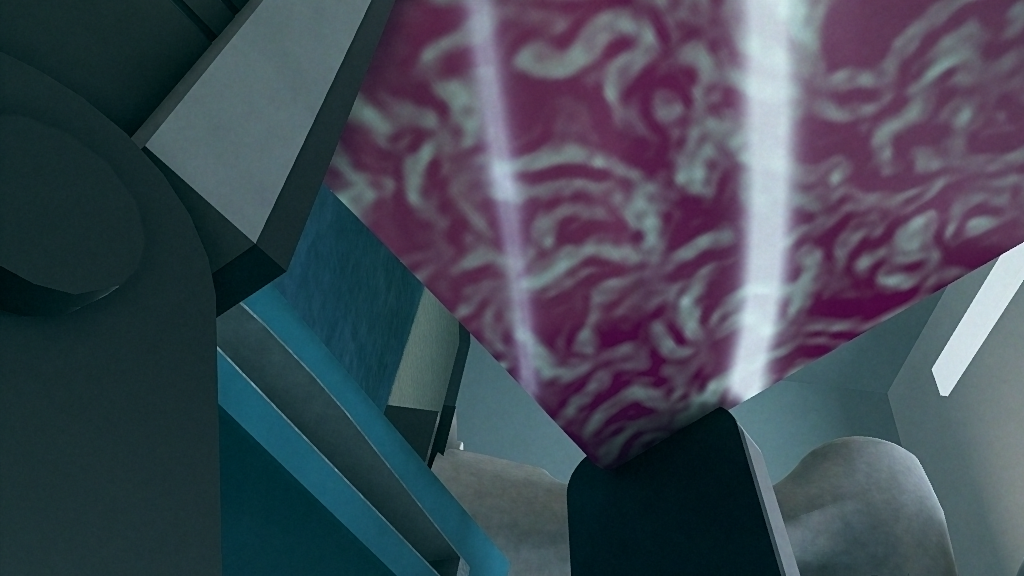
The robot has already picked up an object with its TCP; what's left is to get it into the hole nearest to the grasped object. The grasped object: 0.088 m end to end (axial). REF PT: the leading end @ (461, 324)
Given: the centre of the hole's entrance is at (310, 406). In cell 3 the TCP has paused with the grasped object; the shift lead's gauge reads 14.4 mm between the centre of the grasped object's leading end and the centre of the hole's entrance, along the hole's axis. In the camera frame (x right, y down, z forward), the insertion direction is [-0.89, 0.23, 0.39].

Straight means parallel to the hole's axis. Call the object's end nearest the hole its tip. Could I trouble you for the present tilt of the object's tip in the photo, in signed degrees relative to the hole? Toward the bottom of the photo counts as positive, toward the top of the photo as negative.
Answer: +18.4°
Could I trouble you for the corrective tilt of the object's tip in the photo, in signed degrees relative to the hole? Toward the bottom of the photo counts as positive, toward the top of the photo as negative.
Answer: -18.4°
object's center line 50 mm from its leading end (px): (938, 12)
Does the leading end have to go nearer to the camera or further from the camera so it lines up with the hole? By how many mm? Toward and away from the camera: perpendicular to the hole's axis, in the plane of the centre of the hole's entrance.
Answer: nearer, 7 mm
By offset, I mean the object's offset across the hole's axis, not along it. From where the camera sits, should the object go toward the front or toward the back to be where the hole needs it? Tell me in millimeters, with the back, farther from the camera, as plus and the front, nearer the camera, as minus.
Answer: -7 mm
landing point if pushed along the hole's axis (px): (344, 353)
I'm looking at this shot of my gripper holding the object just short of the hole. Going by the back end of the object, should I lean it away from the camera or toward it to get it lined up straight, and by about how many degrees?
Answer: Toward the camera, 6.6°
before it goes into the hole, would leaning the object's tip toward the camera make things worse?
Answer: yes
